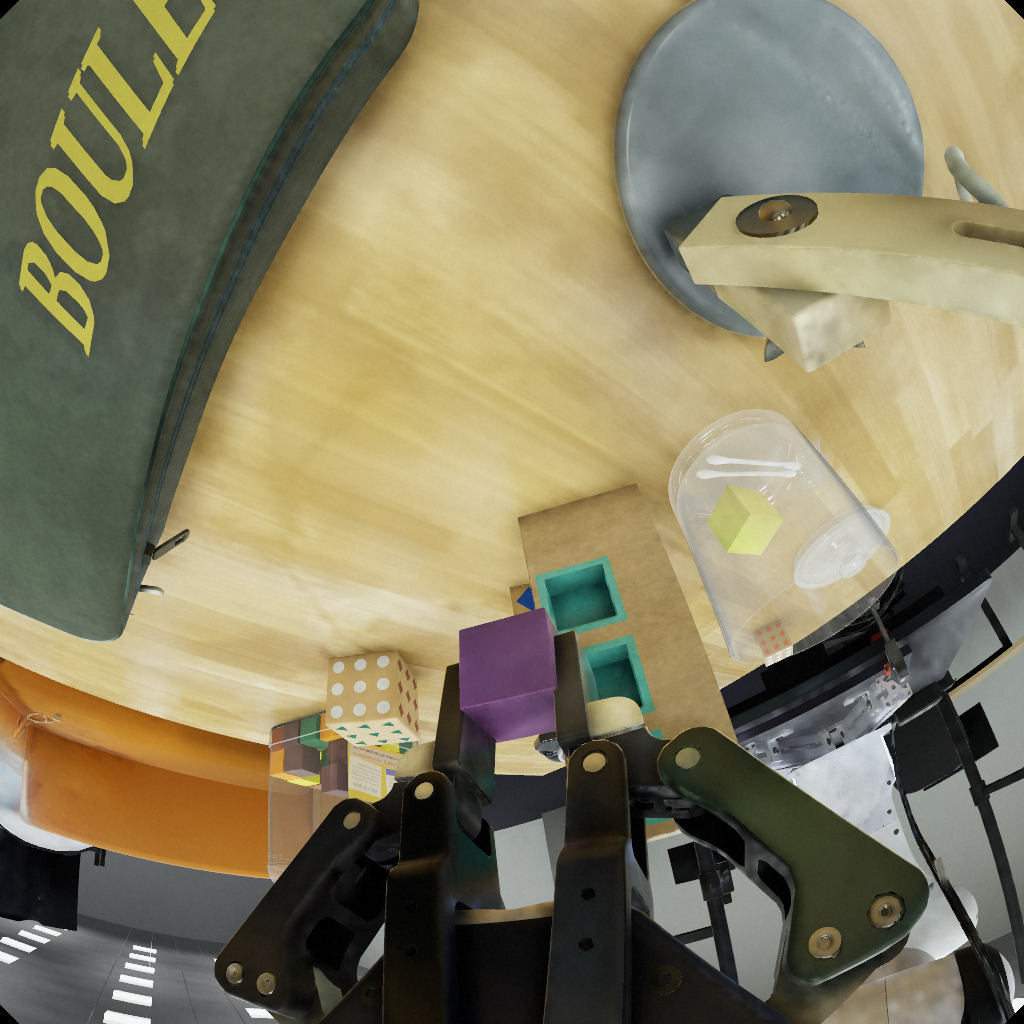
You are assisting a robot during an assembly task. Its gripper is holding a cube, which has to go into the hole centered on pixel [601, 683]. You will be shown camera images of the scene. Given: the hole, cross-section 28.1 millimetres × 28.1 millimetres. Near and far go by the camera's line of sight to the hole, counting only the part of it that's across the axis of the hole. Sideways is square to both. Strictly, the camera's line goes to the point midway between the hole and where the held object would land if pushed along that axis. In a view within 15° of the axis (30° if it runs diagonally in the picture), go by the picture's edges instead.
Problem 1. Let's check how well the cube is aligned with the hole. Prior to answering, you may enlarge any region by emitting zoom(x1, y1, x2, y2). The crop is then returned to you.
zoom(450, 610, 740, 900)
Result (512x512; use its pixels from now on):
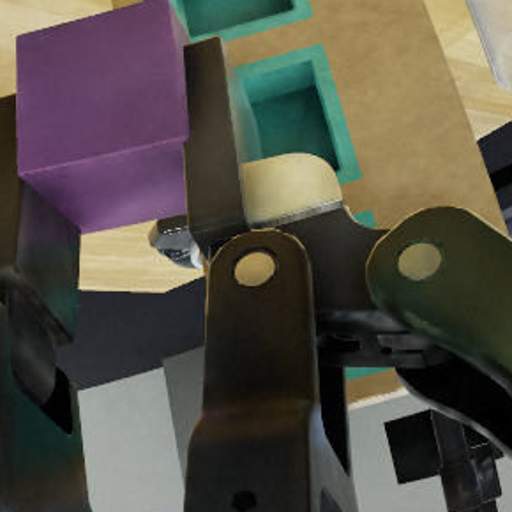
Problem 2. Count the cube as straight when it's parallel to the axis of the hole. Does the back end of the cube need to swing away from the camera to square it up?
No
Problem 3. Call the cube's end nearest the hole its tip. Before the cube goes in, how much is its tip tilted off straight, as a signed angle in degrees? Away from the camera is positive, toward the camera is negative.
-7°
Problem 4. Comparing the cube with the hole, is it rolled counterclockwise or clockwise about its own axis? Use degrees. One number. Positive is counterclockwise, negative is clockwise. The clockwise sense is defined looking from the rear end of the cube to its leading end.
-2
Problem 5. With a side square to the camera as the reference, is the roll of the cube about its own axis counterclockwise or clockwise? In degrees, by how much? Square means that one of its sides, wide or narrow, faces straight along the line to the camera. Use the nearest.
clockwise, 26°
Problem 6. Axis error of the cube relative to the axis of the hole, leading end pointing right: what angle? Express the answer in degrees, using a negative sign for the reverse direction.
+2
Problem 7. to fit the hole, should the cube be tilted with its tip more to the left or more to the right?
left
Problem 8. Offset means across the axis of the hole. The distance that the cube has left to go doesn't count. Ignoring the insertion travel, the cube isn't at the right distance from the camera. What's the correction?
Move it farther from the camera.
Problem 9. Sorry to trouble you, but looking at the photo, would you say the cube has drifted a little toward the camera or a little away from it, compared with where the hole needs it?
toward
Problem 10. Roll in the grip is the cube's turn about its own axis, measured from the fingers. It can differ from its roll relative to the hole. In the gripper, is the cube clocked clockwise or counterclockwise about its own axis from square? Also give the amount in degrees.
clockwise, 1°
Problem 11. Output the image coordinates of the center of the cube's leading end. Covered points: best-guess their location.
[147, 154]
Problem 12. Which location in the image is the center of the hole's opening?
[267, 129]
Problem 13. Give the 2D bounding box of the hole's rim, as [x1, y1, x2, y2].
[195, 59, 343, 202]
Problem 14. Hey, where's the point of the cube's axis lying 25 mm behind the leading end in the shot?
[95, 84]
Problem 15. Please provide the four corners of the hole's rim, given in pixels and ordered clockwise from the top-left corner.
[195, 91], [311, 59], [343, 168], [218, 202]
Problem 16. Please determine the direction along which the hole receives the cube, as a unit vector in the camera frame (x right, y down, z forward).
[0.27, 0.64, 0.72]
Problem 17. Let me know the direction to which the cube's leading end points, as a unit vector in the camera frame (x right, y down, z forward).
[0.34, 0.70, 0.63]
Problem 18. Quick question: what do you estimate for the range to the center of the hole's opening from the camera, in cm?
19.9 cm
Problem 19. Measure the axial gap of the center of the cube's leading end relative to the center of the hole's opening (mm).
48.0 mm
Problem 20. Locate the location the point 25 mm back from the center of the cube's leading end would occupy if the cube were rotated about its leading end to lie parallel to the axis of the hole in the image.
[107, 98]
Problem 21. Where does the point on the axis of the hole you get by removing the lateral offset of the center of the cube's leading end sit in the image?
[237, 36]
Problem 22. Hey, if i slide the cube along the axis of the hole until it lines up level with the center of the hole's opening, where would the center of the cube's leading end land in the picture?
[197, 223]
